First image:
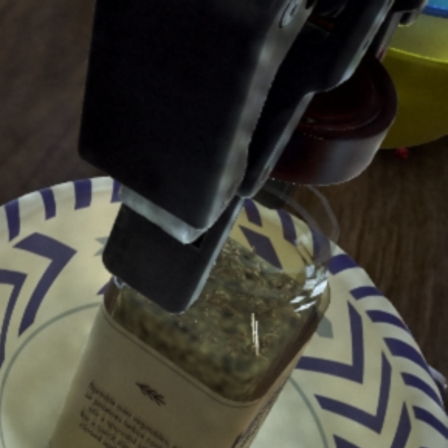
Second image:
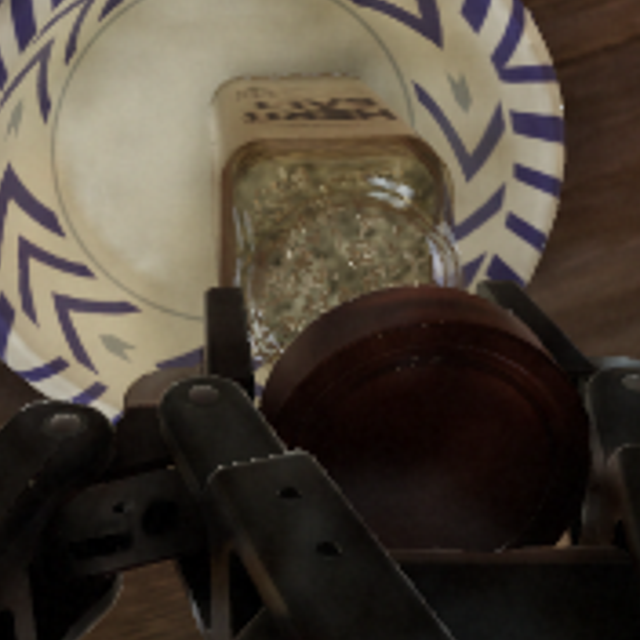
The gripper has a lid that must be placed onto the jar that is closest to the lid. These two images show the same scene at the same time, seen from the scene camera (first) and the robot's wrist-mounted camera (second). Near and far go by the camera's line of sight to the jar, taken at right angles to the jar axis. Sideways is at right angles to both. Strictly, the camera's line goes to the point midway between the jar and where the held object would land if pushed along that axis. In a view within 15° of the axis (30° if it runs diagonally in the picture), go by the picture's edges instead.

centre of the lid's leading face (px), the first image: (275, 113)
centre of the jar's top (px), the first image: (259, 210)
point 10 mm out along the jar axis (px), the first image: (275, 177)
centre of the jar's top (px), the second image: (359, 313)
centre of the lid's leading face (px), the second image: (406, 422)
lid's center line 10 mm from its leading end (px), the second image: (423, 462)
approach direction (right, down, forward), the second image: [0.02, -0.33, 0.95]
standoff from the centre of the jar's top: 25.4 mm
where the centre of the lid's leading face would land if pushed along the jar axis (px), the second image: (369, 343)
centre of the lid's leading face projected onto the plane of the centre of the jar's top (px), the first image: (234, 201)

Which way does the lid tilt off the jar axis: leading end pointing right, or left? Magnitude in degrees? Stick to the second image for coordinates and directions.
0°
